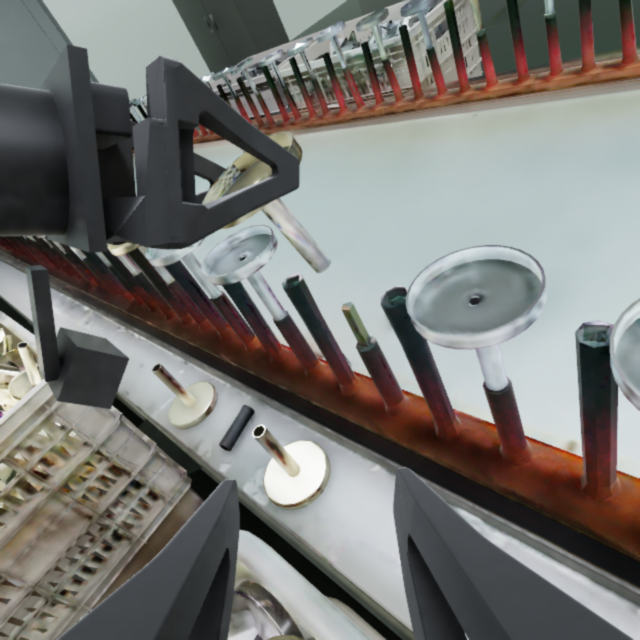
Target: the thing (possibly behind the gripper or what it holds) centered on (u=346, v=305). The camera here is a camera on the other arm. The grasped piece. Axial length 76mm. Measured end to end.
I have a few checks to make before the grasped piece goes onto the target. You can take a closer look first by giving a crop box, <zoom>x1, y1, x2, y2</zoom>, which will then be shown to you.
<zoom>270, 210, 400, 340</zoom>
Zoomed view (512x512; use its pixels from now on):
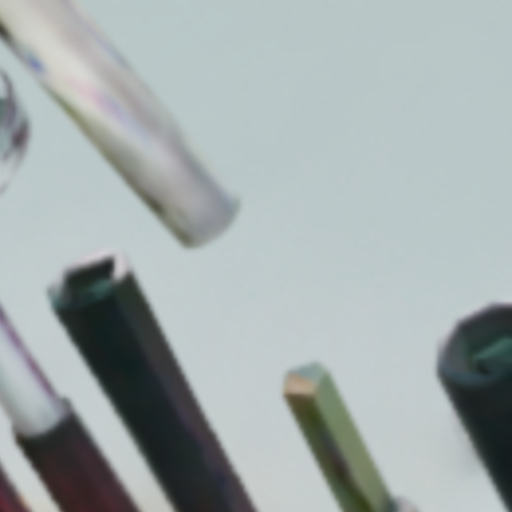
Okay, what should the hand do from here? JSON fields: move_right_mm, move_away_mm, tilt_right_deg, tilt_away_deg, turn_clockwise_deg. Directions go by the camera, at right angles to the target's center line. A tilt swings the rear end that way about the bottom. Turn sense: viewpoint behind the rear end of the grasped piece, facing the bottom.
{"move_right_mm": 1.7, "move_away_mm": -3.1, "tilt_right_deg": 11, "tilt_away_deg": 1, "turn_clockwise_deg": 0}
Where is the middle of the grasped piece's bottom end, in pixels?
(209, 219)
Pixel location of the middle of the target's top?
(302, 377)
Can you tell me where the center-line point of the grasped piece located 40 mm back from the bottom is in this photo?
(59, 44)
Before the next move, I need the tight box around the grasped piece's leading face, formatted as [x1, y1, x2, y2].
[177, 190, 240, 248]
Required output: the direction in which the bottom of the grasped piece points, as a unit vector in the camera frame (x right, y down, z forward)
[0.56, 0.58, 0.59]
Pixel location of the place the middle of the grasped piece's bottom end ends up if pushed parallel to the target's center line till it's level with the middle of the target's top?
(288, 372)
